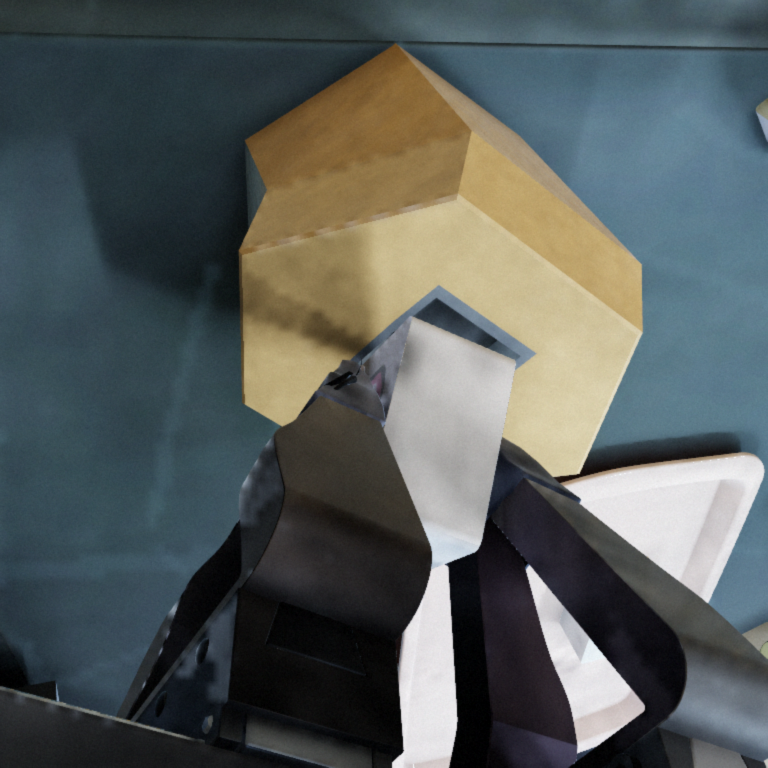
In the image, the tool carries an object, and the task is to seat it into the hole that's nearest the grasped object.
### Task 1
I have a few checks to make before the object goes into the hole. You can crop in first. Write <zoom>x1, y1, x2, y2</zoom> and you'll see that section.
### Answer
<zoom>180, 90, 650, 560</zoom>
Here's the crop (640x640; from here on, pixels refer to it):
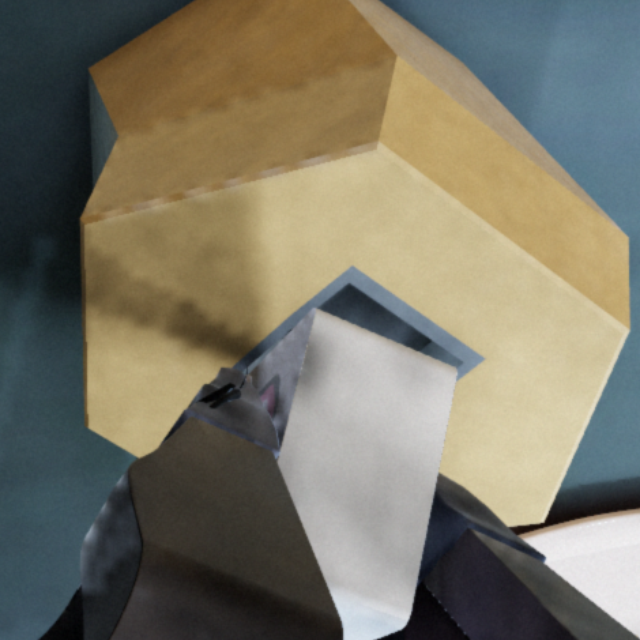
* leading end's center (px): (332, 383)
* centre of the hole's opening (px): (329, 385)
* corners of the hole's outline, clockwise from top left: (204, 404), (346, 280), (466, 364), (315, 473)
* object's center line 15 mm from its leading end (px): (309, 477)
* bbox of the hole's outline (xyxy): [204, 280, 466, 473]
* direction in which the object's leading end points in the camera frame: [0.23, -0.87, 0.44]
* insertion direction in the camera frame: [0.18, -0.72, 0.67]
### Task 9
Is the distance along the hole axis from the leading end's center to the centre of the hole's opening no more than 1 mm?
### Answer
no
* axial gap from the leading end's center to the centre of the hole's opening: 13.4 mm
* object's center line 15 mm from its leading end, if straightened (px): (315, 462)
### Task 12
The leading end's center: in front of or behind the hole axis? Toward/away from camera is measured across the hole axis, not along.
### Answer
in front
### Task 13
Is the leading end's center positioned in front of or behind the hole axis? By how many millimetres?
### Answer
in front, 14.8 mm
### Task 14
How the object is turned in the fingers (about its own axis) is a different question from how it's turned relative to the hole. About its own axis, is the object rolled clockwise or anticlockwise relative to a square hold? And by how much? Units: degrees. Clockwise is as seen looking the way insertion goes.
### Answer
anticlockwise, 7°
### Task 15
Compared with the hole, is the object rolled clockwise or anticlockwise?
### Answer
anticlockwise
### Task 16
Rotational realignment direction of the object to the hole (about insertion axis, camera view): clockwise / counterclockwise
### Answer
clockwise
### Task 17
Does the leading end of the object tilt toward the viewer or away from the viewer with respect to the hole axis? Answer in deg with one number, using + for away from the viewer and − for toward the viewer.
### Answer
-16
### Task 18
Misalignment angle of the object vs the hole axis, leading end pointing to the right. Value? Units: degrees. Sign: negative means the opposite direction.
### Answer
1
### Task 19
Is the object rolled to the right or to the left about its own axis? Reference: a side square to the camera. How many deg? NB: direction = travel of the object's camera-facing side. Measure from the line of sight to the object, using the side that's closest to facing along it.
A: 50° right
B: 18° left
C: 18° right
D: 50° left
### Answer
C
